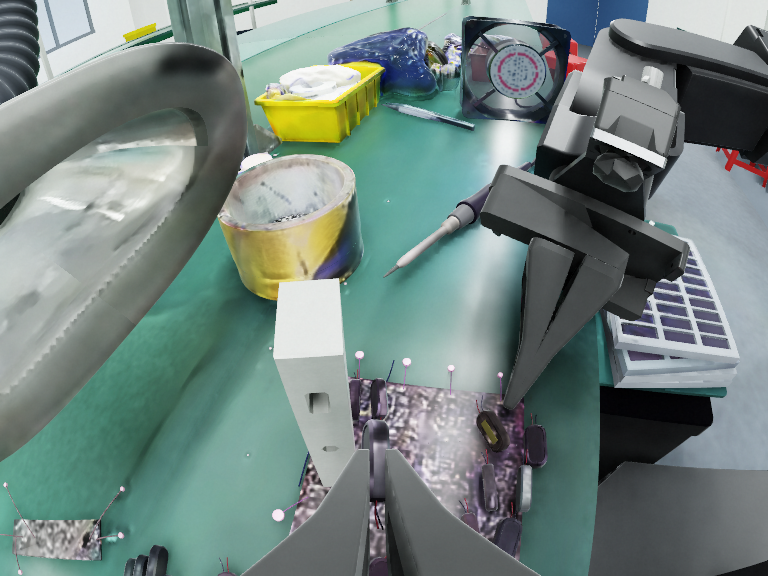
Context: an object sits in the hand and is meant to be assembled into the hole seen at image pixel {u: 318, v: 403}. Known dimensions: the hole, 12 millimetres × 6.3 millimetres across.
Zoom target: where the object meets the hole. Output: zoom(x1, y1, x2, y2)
zoom(260, 316, 520, 576)
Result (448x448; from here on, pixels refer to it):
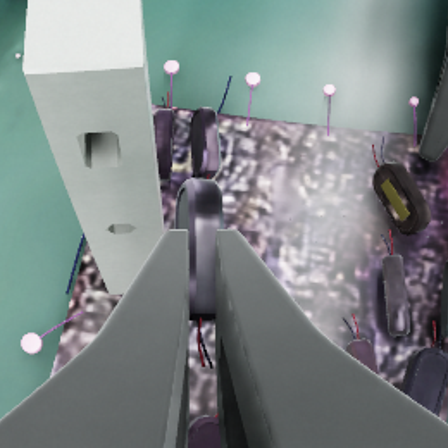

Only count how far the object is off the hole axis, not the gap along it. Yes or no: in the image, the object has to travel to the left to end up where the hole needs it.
Yes

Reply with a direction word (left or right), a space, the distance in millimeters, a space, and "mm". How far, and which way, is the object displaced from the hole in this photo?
right 15 mm

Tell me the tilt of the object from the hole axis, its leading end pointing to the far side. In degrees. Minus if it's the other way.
-5

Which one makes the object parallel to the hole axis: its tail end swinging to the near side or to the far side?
Near side

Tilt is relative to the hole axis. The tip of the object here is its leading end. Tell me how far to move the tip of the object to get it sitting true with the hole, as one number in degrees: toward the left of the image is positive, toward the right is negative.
5°

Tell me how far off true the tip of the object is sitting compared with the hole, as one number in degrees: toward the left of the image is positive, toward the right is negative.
-5°

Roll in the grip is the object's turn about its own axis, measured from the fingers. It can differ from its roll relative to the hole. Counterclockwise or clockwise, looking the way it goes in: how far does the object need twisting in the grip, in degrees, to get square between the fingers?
counterclockwise, 14 degrees

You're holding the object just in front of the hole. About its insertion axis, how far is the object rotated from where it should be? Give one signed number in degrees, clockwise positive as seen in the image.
+14°

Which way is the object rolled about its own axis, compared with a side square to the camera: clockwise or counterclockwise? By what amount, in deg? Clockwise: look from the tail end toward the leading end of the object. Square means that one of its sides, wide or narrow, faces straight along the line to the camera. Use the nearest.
14° clockwise

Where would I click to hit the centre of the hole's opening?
(100, 150)

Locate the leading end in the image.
(197, 181)

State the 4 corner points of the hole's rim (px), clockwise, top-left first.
(75, 133), (116, 131), (123, 166), (86, 168)

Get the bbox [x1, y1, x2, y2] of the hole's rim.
[75, 131, 123, 168]

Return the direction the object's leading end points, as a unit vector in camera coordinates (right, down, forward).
[-0.02, -0.77, 0.63]

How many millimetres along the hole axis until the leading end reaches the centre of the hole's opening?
7 mm

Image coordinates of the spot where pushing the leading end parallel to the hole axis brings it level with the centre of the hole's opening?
(193, 143)
